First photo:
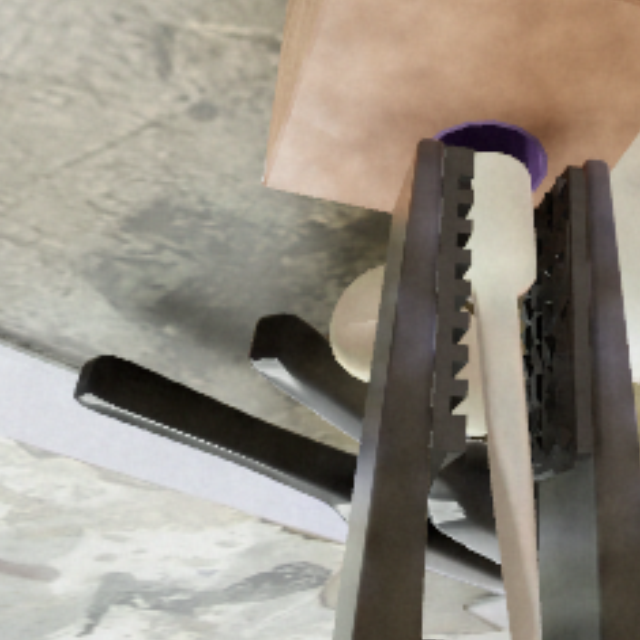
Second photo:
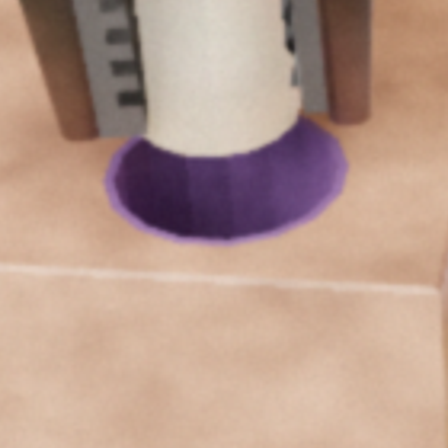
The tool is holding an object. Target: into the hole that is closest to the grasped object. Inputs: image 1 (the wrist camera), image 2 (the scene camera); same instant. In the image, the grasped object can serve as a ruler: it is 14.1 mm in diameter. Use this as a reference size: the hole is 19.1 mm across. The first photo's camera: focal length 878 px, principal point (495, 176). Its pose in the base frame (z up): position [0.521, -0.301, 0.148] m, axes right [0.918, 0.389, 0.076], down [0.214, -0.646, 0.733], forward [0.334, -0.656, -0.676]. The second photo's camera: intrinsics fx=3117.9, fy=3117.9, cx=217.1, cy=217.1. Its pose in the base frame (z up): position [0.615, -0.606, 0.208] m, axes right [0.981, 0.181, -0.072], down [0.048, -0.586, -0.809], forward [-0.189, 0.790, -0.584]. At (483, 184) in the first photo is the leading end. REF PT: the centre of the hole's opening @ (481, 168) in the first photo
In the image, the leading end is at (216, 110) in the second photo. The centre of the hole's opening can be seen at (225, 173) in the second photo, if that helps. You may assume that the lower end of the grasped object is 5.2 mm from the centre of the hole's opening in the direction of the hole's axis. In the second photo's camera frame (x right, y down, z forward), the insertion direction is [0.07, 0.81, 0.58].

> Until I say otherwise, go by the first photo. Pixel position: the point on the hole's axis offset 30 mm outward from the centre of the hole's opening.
(495, 330)
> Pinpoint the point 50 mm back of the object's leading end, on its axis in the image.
(513, 509)
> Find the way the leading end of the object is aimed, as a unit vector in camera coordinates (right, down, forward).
[-0.08, -0.72, 0.68]
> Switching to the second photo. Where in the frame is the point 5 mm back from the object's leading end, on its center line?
(212, 61)
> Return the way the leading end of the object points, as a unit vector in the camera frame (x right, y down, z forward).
[0.08, 0.82, 0.57]
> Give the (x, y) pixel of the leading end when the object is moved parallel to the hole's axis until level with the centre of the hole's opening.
(221, 160)
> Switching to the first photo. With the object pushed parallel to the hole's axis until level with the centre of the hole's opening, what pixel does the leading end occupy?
(481, 160)
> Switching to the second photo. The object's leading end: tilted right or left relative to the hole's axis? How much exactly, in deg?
0 degrees
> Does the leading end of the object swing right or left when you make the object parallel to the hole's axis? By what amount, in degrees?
0 degrees
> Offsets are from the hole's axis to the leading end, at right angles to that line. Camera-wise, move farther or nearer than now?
Nearer
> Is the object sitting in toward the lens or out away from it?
out
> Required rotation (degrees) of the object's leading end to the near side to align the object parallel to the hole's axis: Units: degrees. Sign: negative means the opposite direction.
-1
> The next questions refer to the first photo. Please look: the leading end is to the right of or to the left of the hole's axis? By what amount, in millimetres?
Right, 0.1 mm
